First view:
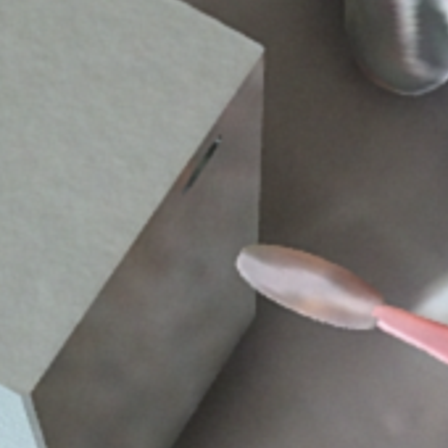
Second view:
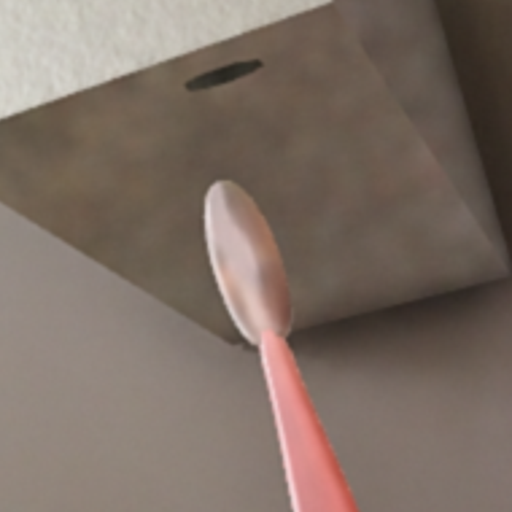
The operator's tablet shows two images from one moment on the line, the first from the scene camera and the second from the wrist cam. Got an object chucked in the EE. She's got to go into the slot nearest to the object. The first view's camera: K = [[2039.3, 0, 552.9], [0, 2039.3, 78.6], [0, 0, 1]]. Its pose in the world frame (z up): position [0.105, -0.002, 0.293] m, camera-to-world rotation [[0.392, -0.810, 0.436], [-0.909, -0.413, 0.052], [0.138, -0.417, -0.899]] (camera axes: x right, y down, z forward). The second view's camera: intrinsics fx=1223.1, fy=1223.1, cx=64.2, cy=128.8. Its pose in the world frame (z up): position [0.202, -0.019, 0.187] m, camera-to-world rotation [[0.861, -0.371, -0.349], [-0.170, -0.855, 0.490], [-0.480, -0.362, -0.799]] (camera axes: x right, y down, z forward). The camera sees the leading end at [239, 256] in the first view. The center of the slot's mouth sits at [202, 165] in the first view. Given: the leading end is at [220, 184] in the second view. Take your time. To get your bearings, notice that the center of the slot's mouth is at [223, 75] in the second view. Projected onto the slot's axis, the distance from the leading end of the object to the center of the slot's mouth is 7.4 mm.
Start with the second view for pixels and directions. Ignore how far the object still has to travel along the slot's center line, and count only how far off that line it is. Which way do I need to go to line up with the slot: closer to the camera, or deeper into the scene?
Closer to the camera.

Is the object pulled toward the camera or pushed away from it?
pushed

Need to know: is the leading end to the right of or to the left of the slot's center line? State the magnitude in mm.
Left, 2.1 mm

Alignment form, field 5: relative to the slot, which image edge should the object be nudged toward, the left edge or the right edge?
Right edge

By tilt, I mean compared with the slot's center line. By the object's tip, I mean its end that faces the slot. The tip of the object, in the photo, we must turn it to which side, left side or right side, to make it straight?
right

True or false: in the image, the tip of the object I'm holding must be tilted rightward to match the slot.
True

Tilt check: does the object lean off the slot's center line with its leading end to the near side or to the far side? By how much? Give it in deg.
Far side, 1 deg
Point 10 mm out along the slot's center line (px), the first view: [284, 210]
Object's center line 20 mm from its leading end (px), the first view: [411, 328]
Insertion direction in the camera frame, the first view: [-0.88, -0.47, 0.09]
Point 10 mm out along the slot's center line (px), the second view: [241, 171]
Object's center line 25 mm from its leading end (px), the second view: [301, 433]
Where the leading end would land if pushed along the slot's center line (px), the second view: [208, 118]
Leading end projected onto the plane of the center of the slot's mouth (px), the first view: [180, 223]

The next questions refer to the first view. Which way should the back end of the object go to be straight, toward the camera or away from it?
Toward the camera, by 3°.
